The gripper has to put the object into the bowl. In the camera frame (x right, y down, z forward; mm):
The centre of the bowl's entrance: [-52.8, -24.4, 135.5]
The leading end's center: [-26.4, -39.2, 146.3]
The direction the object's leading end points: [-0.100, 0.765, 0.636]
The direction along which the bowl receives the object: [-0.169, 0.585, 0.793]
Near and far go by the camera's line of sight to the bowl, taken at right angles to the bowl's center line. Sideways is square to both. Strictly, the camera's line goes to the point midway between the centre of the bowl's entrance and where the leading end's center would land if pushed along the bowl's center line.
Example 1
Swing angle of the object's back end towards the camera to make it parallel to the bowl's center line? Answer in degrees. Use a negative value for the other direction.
+14.3
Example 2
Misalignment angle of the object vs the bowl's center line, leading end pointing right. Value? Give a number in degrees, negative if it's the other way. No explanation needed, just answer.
+0.8
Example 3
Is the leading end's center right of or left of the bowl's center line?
right
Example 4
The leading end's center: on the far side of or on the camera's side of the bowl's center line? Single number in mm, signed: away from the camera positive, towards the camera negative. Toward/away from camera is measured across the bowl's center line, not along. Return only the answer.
+13
